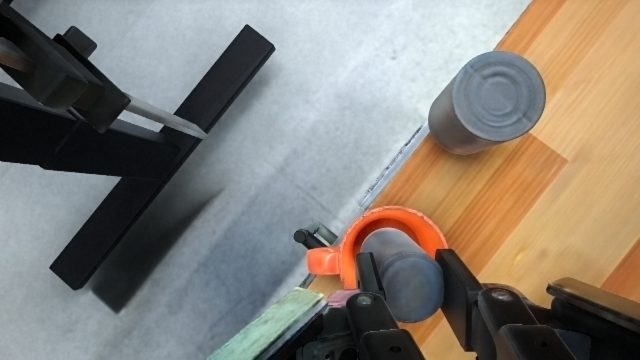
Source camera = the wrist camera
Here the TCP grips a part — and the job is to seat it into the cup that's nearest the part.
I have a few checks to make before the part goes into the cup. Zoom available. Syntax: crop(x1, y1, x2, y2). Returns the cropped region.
crop(260, 110, 480, 330)
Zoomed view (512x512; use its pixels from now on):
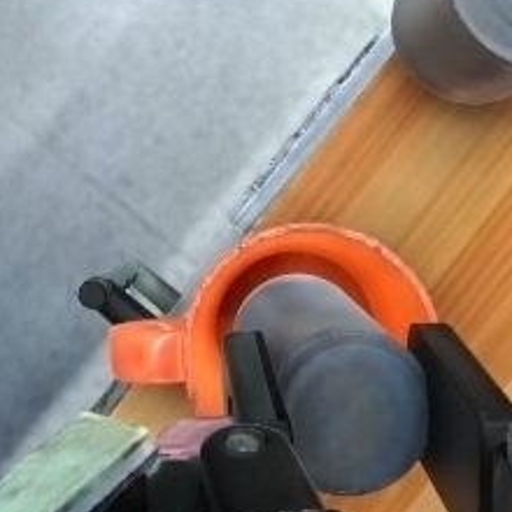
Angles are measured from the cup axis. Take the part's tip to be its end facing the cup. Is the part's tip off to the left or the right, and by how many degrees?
The left, 3.8°
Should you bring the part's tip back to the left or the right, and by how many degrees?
The right, 3.8°
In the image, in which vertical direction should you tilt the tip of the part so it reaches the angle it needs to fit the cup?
Down
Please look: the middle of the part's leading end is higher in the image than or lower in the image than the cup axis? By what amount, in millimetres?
4.6 mm higher
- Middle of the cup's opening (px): x=311, y=352
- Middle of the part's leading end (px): x=296, y=338
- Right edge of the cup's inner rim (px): x=435, y=354
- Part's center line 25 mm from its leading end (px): x=318, y=369
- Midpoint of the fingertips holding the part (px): x=335, y=378
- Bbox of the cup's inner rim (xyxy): [190, 232, 434, 475]
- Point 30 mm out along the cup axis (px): x=328, y=376
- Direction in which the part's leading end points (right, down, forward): [0.00, -0.05, 1.00]
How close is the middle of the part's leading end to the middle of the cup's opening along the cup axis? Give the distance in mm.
Hard to tell from nearly end-on: probably 0 to 16 mm. A side view would help.
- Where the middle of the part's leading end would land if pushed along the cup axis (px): x=292, y=332
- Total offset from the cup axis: 6.1 mm
